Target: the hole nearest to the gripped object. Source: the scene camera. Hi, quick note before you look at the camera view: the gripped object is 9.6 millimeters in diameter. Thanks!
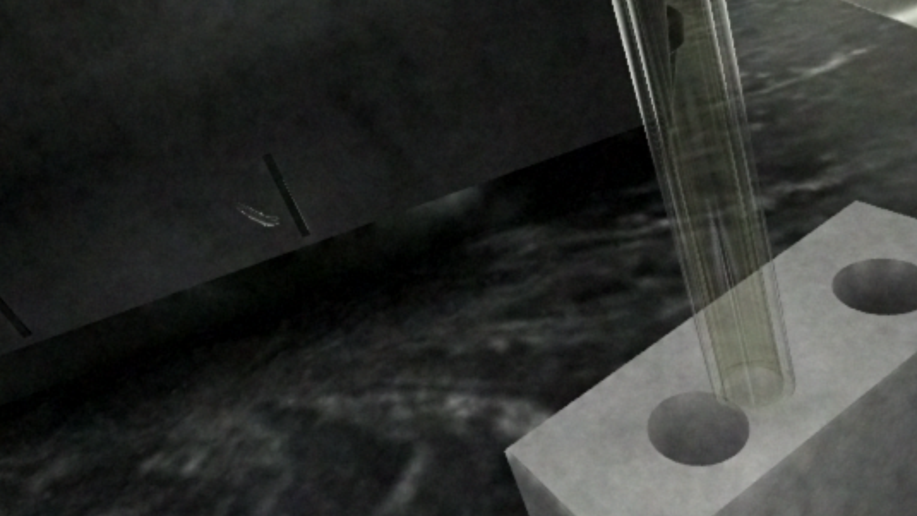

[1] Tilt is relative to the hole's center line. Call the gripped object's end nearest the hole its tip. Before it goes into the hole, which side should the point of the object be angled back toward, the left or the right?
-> It should be angled back toward the left.
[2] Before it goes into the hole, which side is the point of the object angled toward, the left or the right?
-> It's angled toward the right.
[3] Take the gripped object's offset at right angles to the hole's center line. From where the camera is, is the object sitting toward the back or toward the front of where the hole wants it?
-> back
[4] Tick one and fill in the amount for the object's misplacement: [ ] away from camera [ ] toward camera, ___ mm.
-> Away from camera, 3.3 mm
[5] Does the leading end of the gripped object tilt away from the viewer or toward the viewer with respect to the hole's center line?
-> toward
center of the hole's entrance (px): (696, 426)
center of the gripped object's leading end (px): (753, 386)
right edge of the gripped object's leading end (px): (795, 382)
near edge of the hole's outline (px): (699, 466)
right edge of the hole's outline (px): (749, 425)
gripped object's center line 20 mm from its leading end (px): (724, 256)
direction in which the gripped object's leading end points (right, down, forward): [0.38, 0.81, 0.45]
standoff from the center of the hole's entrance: 3.5 mm
